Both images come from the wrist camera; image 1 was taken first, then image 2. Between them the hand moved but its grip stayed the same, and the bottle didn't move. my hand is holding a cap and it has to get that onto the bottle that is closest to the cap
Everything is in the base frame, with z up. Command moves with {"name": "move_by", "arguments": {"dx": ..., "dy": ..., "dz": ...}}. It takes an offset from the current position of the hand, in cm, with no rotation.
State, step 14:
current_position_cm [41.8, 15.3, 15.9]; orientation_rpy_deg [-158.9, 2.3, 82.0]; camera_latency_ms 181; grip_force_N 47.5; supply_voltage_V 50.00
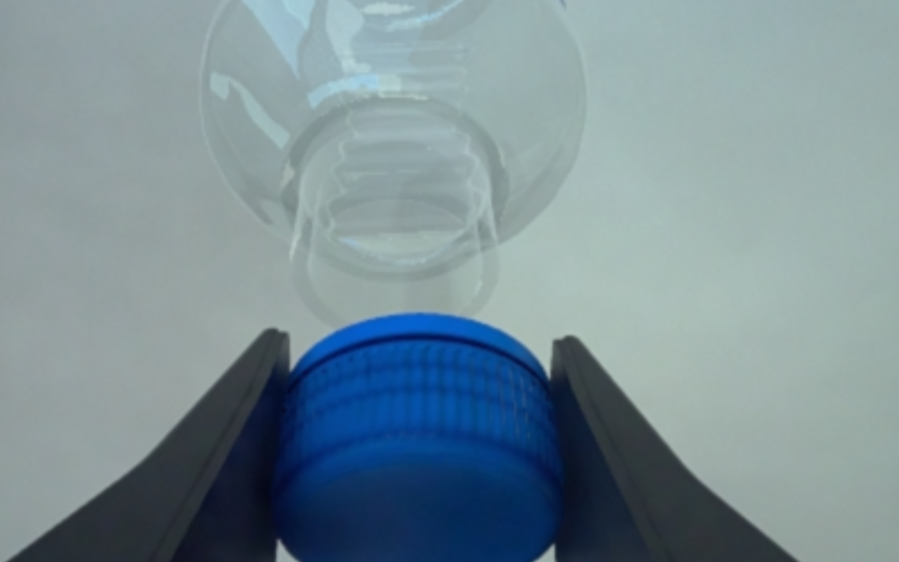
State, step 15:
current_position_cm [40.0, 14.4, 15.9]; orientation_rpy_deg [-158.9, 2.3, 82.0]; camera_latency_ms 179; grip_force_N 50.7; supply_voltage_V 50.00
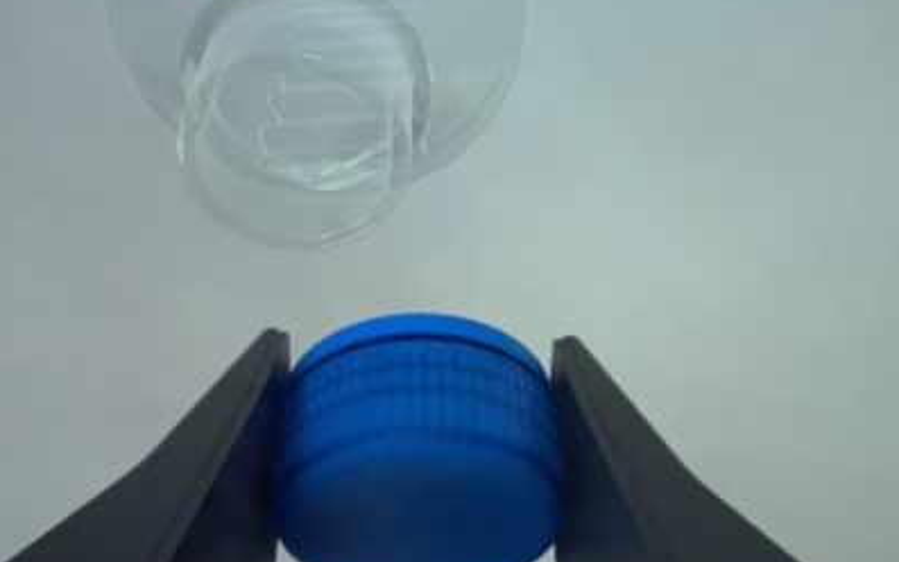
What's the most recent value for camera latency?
179 ms
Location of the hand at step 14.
[41.8, 15.3, 15.9]
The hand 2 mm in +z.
{"name": "move_by", "arguments": {"dx": 0.0, "dy": 0.0, "dz": 0.2}}
